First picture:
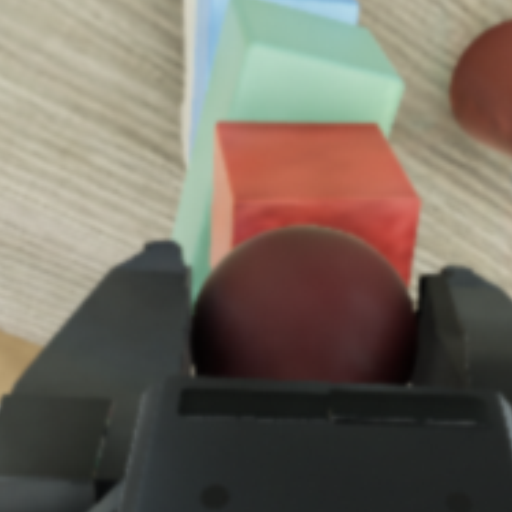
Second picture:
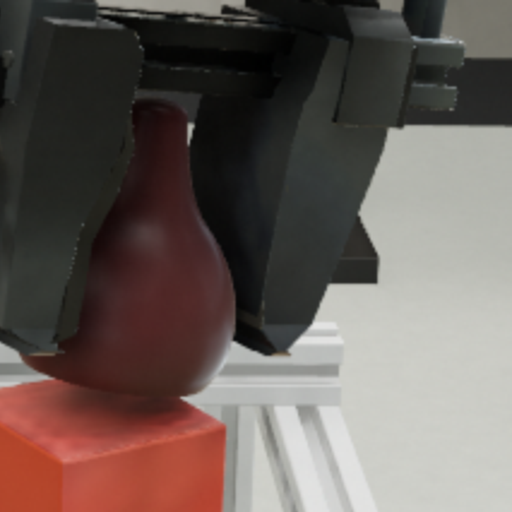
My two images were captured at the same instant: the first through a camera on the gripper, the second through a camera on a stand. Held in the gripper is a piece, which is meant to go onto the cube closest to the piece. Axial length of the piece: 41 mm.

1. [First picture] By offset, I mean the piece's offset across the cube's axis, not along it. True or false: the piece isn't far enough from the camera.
True
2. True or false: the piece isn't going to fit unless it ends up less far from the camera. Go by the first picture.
False
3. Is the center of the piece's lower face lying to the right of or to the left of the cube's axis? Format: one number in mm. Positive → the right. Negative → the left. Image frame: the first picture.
-3.5
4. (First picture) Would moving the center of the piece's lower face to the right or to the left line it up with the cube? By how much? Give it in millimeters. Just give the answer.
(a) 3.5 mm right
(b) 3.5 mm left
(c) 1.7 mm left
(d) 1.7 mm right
a
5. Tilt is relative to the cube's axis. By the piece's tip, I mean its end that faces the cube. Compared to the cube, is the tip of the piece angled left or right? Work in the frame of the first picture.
Right.
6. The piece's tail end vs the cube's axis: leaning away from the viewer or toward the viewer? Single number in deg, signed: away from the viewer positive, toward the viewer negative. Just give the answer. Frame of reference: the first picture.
-2
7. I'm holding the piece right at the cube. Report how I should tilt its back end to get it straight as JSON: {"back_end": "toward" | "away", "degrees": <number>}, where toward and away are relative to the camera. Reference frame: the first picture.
{"back_end": "away", "degrees": 2}
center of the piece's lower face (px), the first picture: [306, 303]
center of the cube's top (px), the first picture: [324, 283]
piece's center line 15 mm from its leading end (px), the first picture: [304, 365]
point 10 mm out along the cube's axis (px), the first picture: [336, 320]
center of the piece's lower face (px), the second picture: [113, 371]
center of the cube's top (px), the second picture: [91, 408]
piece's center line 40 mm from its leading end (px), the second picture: [158, 102]
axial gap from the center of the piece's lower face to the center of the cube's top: 5.2 mm
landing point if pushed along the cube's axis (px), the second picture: [112, 404]
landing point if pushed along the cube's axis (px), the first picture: [300, 285]
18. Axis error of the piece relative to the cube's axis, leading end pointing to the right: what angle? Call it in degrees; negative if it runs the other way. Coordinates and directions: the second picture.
-8
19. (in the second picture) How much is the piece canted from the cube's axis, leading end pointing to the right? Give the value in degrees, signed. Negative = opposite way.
-8
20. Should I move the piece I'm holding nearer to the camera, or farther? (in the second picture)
I should move it nearer.
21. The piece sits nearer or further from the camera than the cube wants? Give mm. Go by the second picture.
Further, 2.1 mm.
